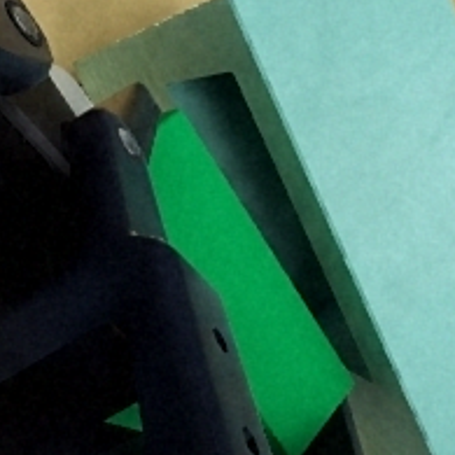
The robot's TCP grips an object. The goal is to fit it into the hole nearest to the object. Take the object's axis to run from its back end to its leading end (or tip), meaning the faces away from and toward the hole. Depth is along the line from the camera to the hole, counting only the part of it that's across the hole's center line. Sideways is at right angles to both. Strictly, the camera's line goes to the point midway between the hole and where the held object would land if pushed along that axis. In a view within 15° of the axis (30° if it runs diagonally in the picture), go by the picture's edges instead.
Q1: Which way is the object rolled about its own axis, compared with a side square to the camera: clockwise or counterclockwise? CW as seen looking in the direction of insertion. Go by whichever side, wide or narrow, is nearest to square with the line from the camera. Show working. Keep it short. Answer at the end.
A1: Across its leading end, its midline runs from [140, 118] to [304, 369]
Square to the camera, that would run from [120, 136] to [340, 371]
So it's rolled about 24° clockwise
Answer: clockwise
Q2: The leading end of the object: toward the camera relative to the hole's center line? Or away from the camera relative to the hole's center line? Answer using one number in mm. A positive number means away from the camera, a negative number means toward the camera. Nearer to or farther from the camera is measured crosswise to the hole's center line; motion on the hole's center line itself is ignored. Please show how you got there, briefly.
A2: Leading end at [226, 249], hole at [262, 223]
Gap along the axis ≈ 10.3 mm
Pushed straight in, it lands at [266, 223]
Its miss has a component of 3.4 px toward the camera
Scale that way ≈ 1.75 px/mm
Offset = 3.4 / 1.75 = 1.9 mm
Answer: -1.9
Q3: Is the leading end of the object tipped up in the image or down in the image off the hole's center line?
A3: up
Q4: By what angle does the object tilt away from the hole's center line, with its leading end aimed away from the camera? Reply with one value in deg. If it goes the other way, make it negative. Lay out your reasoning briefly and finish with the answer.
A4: If it were straight, the object would be seen about 73° from end-on
It's seen about 66° from end-on
Its back end leans 73 - 66 = 7° toward the camera, so its leading end points away from the camera
Answer: 7
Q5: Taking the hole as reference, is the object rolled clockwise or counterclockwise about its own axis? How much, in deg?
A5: 1° counterclockwise
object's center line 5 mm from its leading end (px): [209, 266]
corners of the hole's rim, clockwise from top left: [165, 84], [232, 70], [374, 384], [284, 336]
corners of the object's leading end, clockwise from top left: [107, 127], [180, 107], [357, 385], [260, 357]
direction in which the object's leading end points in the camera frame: [0.66, -0.53, 0.53]
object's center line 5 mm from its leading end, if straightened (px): [205, 263]
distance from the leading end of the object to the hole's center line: 2.0 mm
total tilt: 12°
